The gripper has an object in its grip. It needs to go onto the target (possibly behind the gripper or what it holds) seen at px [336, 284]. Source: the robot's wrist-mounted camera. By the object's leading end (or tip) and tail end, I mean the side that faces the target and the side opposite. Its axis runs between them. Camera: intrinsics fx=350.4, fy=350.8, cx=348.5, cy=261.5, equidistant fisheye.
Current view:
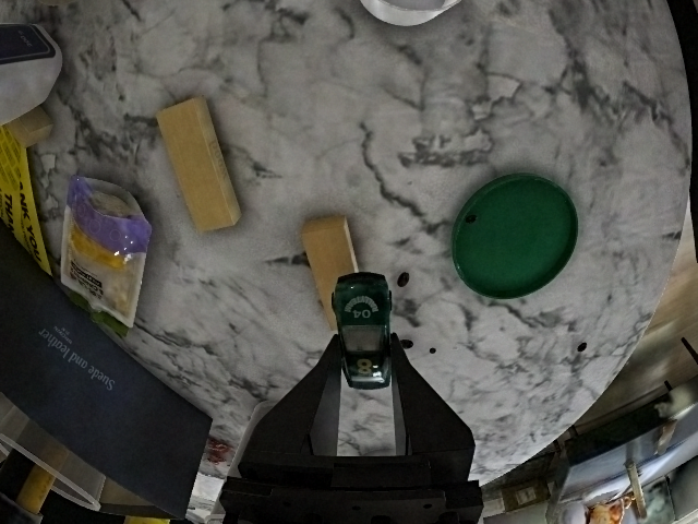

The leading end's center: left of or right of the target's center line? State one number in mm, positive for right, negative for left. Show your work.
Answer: Leading end at (364, 323), target at (336, 284)
Gap along the axis ≈ 36.2 mm
Pushed straight on, it lands at (364, 281)
Its miss has a component of 27.9 px right
Scale that way ≈ 1.68 px/mm
Offset = 27.9 / 1.68 = 16.6 mm
So: 16.6
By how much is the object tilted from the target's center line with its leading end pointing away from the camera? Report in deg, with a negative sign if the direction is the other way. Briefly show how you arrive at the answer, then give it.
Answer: If it were straight, the object would be seen about 42° from end-on
It's seen about 42° from end-on
Its tail end leans 42 - 42 = 0°
So: 0
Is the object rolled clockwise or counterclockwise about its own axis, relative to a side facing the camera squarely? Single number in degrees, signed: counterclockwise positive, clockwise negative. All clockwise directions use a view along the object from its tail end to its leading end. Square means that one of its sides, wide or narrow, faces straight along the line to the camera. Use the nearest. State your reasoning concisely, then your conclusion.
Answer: Across its leading end, its midline runs from (337, 324) to (392, 321)
Square to the camera, that would run from (337, 322) to (392, 323)
So it's rolled about 5° counterclockwise
So: 5
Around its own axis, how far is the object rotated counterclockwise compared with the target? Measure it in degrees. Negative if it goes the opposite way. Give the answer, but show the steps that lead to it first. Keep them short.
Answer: Across its leading end, its midline runs from (337, 324) to (392, 321)
Matched to the target, that would run from (338, 326) to (391, 319)
So it's rolled about 6° clockwise
So: -6
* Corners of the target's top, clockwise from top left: (298, 232), (344, 224), (368, 326), (330, 331)
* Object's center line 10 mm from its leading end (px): (364, 336)
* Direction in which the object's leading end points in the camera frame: [0.05, -0.53, 0.85]
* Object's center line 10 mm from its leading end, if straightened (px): (364, 336)
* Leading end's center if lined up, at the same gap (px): (332, 325)
